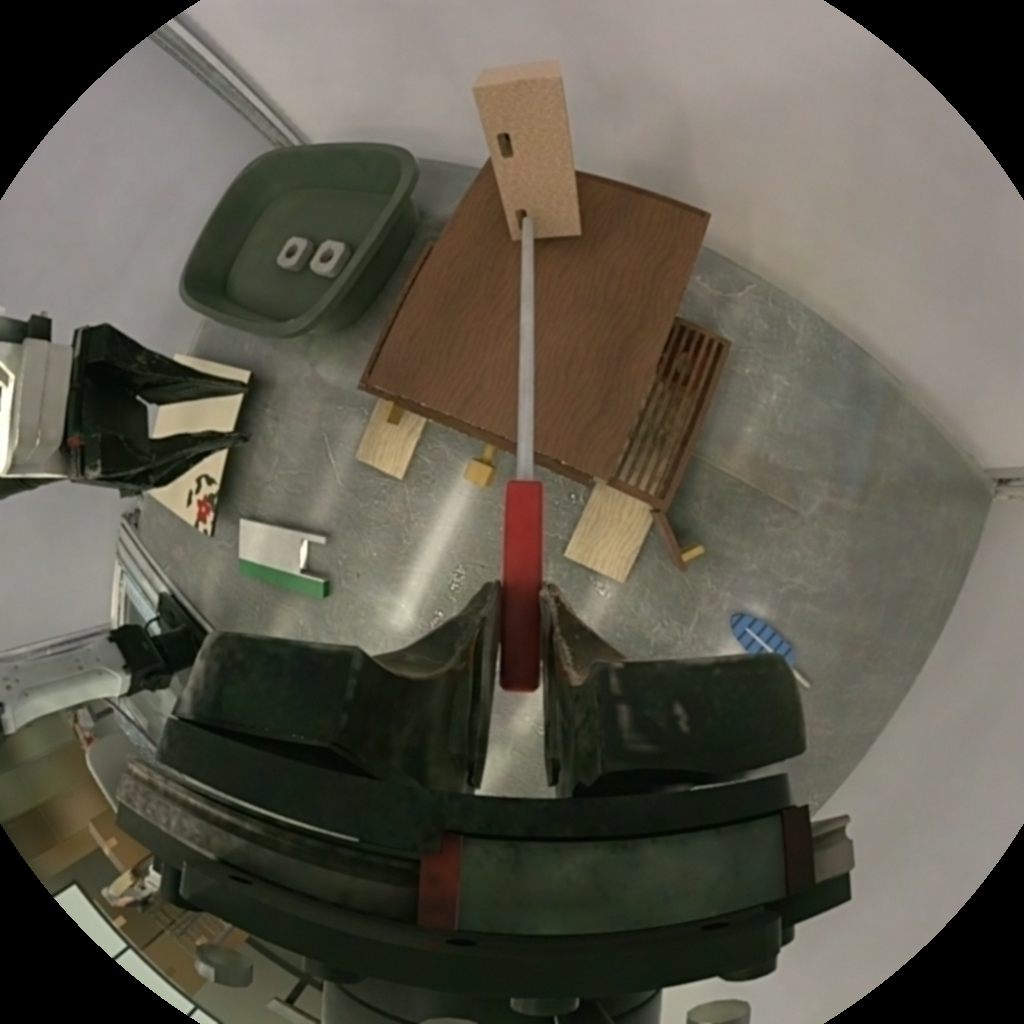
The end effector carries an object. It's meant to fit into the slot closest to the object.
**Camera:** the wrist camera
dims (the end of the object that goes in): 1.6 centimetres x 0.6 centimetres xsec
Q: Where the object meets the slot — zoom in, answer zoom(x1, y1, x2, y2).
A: zoom(480, 180, 590, 290)
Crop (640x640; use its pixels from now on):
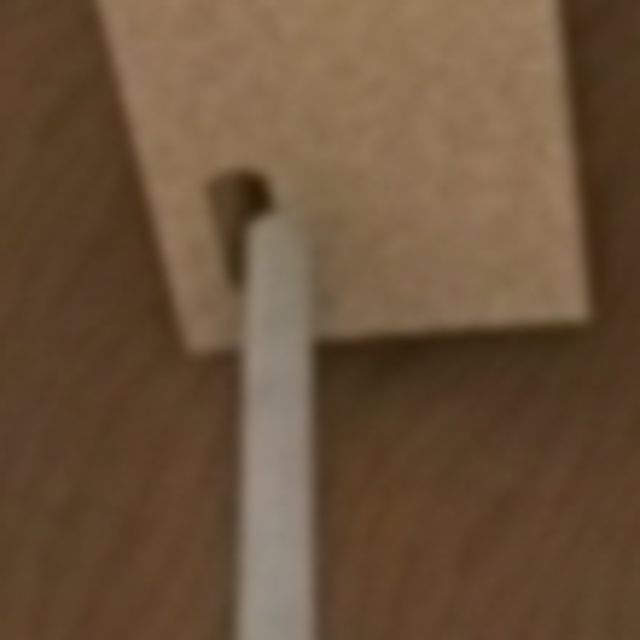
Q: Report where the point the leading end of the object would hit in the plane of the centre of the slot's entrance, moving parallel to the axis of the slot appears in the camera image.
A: (282, 217)
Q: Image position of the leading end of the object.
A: (279, 273)
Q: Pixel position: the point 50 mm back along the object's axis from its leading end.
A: (277, 573)
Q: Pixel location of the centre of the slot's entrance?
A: (247, 232)
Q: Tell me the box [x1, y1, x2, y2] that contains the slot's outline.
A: [206, 169, 288, 293]
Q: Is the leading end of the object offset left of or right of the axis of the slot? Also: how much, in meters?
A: right, 0.0036 m
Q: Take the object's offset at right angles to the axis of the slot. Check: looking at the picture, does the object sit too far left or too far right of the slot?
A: Too far right
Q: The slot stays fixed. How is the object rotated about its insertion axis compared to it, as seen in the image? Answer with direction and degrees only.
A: clockwise 8.9 degrees
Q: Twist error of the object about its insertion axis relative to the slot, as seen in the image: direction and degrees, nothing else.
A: clockwise 8.9°
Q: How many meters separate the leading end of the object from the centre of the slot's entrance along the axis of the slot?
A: 0.0121 m
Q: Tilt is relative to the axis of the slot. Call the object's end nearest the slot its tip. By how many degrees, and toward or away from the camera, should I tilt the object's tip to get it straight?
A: 1.5 degrees, away from the camera.
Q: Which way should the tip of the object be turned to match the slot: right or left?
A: Right
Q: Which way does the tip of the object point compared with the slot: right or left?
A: Left
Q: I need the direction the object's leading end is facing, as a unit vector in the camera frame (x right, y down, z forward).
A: [0.03, -0.96, 0.27]
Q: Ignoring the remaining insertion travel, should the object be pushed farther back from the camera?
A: Yes.
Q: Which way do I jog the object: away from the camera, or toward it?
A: away
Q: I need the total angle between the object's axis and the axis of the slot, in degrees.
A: 2.2°
